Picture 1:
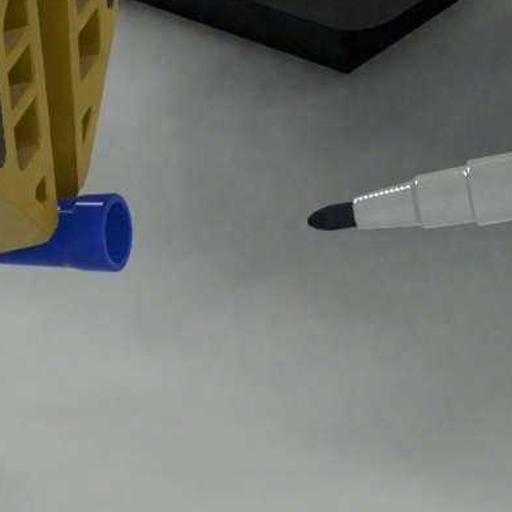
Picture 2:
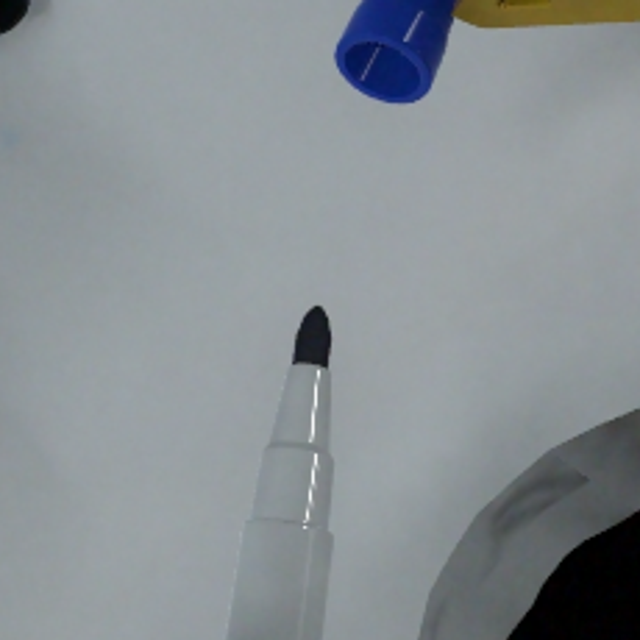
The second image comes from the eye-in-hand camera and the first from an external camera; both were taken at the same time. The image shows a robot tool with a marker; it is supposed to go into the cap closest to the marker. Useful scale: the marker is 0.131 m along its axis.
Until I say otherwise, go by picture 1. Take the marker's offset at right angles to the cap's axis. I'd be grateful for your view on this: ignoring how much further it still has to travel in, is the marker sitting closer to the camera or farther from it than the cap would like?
farther

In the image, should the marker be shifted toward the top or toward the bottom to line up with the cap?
Toward the bottom

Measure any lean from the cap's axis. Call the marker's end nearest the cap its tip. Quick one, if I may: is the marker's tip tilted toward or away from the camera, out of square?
Toward

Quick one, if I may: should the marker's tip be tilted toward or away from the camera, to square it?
Away

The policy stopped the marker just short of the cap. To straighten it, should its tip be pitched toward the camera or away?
Its tip should be pitched away from the camera.

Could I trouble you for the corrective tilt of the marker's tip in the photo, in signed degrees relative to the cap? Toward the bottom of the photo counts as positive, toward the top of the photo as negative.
-9.5°

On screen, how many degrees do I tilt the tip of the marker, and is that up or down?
9.5°, up
